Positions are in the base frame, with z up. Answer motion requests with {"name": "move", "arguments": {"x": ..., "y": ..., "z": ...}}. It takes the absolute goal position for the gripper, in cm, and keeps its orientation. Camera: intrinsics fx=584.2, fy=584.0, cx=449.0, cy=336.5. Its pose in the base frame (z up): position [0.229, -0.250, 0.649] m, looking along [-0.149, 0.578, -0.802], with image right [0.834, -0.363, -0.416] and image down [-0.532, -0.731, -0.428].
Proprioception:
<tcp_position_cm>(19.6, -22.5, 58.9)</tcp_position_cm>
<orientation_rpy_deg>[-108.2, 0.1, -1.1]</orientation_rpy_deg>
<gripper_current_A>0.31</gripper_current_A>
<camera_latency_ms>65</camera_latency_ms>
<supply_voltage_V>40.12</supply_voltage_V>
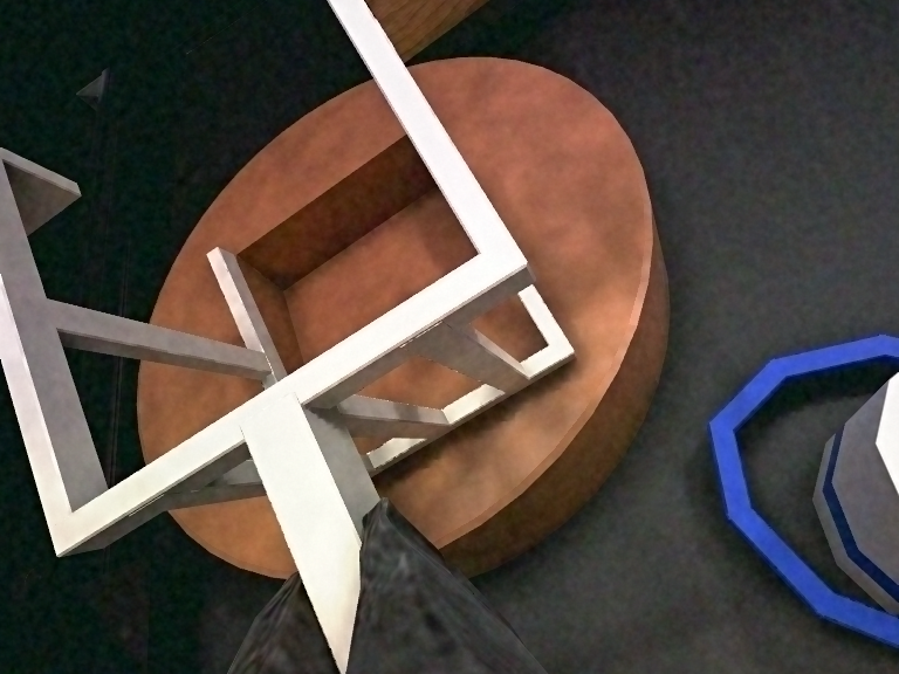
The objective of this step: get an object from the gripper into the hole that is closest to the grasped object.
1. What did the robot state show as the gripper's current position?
(19.6, -22.5, 58.9)
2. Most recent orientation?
[-108.2, 0.1, -1.1]
